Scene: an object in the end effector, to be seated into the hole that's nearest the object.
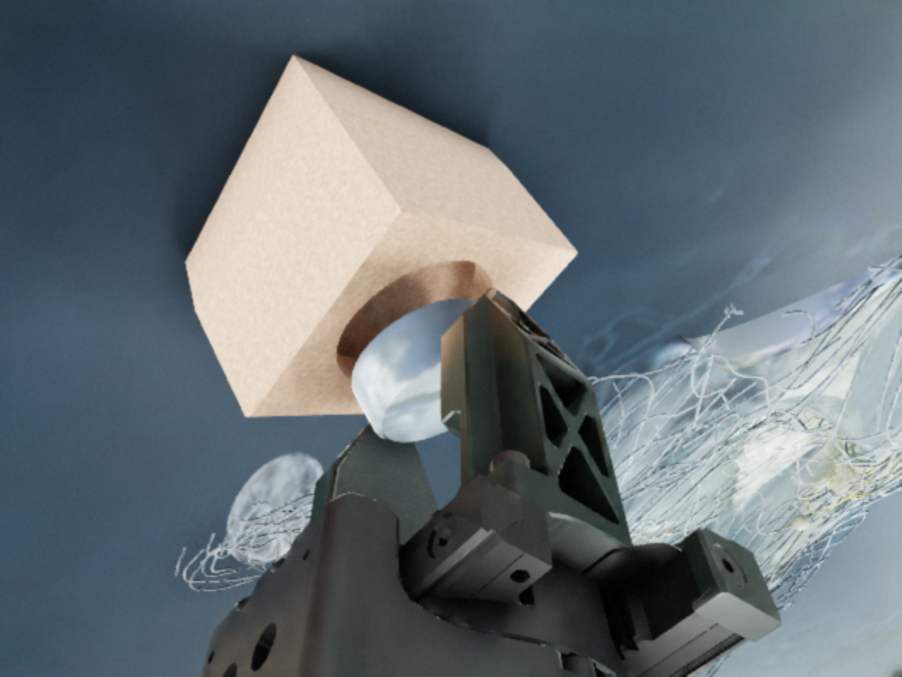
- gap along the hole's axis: 3 mm
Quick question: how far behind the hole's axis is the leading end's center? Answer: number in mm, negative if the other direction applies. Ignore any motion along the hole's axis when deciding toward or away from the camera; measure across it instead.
6
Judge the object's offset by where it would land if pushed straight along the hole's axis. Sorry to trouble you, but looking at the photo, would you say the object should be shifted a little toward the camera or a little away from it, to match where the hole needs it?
toward
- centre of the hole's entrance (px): [417, 325]
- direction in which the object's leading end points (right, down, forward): [-0.48, -0.74, 0.48]
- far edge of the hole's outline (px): [438, 359]
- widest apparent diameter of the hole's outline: 177 px
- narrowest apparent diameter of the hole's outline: 89 px
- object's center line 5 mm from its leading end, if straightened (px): [432, 368]
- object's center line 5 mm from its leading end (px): [431, 368]
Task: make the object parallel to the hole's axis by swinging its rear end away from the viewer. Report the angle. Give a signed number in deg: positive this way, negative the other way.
0
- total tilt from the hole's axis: 1°
